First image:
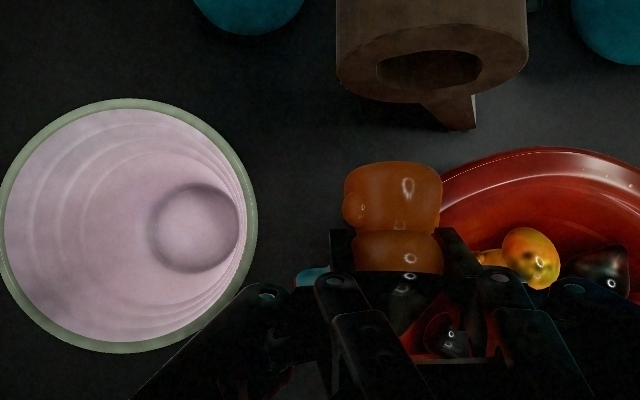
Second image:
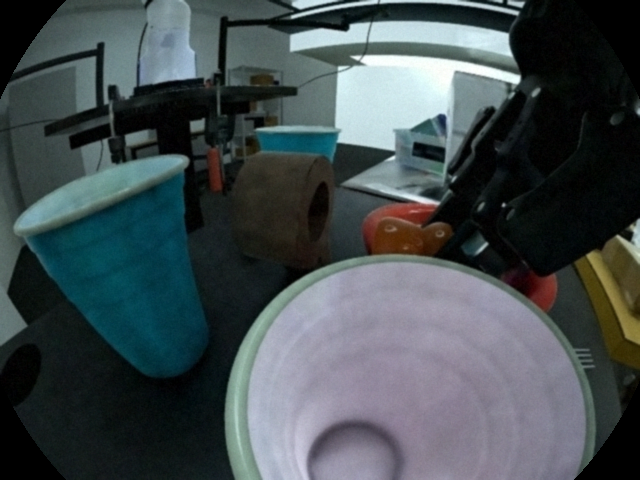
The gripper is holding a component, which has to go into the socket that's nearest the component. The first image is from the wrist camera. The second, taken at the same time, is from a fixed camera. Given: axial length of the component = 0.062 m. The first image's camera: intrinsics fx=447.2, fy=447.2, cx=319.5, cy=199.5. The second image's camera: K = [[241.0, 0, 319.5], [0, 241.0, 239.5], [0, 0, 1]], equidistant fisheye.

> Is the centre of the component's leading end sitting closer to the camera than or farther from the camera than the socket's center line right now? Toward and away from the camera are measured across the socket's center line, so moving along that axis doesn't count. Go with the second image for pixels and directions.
Closer
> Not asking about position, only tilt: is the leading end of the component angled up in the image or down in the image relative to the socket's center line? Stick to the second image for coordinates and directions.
Down
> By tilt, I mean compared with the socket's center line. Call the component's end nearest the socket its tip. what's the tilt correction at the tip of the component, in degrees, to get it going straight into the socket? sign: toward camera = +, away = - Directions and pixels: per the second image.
+4°
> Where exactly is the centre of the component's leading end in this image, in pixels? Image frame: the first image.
(390, 170)
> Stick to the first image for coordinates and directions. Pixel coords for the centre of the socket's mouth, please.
(427, 72)
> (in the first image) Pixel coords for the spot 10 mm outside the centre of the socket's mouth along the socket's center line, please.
(428, 98)
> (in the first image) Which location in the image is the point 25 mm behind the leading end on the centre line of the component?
(391, 234)
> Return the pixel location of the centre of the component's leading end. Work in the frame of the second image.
(373, 250)
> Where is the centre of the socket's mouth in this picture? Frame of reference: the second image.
(319, 212)
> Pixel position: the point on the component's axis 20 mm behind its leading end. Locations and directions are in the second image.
(410, 253)
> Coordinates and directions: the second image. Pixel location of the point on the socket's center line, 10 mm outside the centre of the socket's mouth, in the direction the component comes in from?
(336, 215)
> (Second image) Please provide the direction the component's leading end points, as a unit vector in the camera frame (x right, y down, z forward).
[-0.94, -0.07, 0.33]
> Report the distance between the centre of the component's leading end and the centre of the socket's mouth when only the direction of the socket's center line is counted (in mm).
34.6
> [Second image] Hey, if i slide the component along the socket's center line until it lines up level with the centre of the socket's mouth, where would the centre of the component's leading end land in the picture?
(312, 239)
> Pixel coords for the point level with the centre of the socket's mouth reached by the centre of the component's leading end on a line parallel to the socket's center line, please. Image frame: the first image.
(389, 83)
